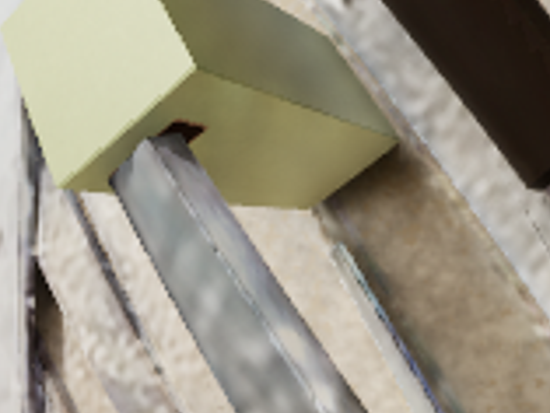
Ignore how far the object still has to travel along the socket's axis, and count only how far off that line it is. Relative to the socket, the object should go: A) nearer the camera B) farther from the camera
B

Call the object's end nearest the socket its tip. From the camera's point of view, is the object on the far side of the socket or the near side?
The near side

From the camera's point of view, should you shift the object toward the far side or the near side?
The far side

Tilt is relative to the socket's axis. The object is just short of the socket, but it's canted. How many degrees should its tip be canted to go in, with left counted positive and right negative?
-5°

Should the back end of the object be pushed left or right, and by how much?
Left, 5°

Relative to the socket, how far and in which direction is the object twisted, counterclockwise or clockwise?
It's twisted 16° counterclockwise.

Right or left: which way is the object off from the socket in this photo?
It's off to the left.
